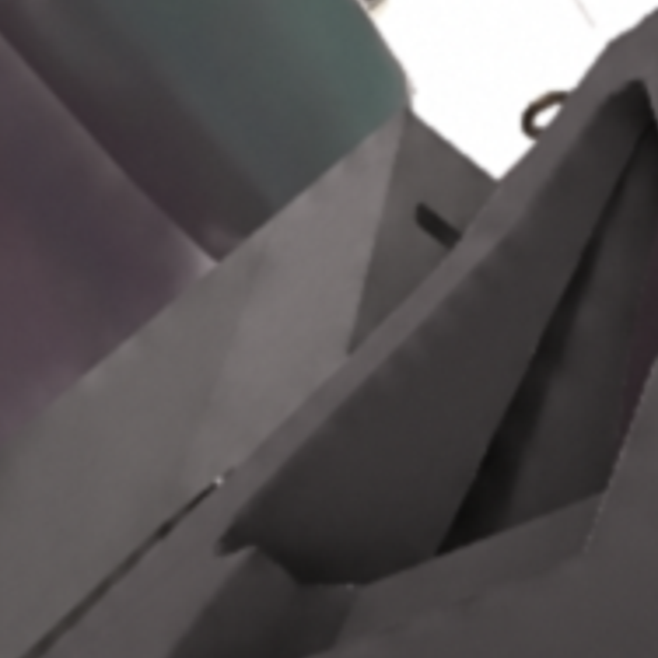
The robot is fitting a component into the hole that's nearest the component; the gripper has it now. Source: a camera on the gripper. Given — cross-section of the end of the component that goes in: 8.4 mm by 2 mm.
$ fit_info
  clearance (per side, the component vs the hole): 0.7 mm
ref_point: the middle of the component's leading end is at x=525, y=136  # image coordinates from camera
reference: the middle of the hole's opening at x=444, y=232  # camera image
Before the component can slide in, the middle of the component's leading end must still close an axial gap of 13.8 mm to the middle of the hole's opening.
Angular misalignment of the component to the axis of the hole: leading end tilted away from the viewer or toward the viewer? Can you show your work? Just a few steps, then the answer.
If it were straight, the component would be seen about 61° from end-on
It's seen about 69° from end-on
Its tail end leans 69 - 61 = 8° away from the viewer, so its leading end points toward the viewer
So: toward
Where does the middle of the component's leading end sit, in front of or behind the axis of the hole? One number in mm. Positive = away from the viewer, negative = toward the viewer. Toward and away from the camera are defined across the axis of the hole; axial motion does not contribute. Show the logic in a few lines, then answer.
Leading end at x=525, y=136, hole at x=444, y=232
Gap along the axis ≈ 13.8 mm
Pushed straight in, it lands at x=446, y=201
Its miss has a component of 17.7 px away from the viewer
Scale that way ≈ 5.06 px/mm
Offset = 17.7 / 5.06 = 3.5 mm
So: +3.5
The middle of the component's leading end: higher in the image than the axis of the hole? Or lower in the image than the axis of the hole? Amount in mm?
2.8 mm higher
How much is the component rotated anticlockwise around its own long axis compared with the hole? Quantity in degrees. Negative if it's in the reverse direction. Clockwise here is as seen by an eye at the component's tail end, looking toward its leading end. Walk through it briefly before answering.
Across its leading end, its midline runs from x=523, y=130 to x=527, y=143
Matched to the hole, that would run from x=525, y=131 to x=525, y=141
So it's rolled about 23° anticlockwise
So: +23
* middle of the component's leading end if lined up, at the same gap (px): x=526, y=165
